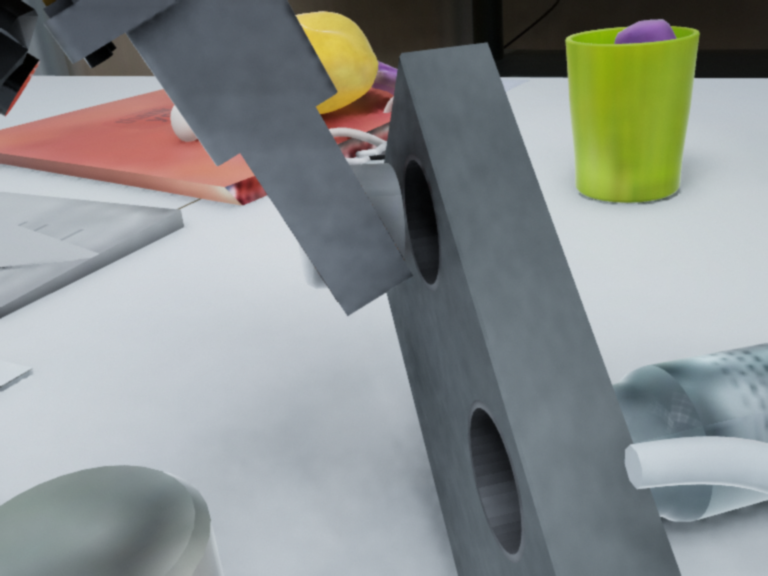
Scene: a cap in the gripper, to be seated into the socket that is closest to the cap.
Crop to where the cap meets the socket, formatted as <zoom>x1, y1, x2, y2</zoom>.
<zoom>280, 150, 520, 390</zoom>
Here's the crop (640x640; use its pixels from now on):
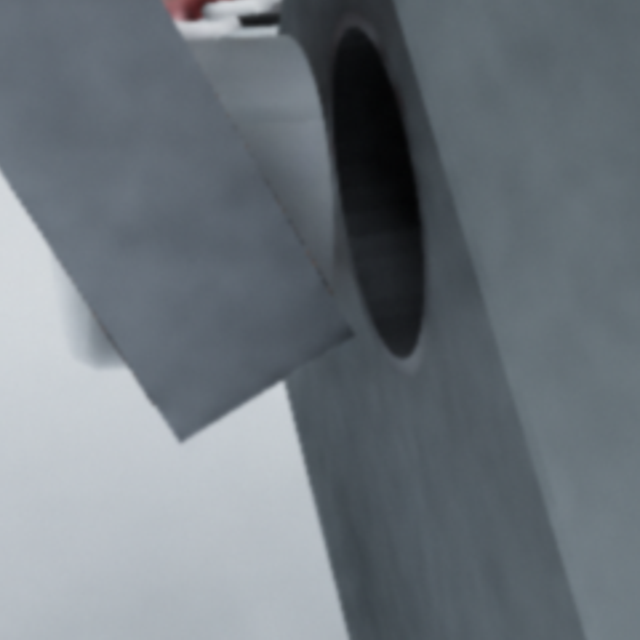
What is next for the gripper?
Swing the cap's rear end 5 deg down in the image and 3 deg away from the camera, pivoting on its leading end. Move the cap 1 mm down in the image and 3 mm towards the camera. Then guide it straight in.
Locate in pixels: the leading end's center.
(292,196)
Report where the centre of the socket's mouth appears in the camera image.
(375,194)
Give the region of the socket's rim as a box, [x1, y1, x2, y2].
[332, 26, 424, 359]
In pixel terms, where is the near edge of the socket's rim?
(416,188)
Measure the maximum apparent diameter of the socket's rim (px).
336 px
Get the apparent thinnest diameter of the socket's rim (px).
77 px
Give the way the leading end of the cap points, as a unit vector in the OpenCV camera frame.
[0.97, -0.08, 0.22]
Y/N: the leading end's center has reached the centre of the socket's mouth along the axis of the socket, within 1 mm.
no
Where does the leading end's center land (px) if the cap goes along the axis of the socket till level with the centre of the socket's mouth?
(365,184)
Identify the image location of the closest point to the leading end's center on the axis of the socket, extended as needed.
(301,206)
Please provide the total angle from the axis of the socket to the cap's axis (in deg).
6 deg
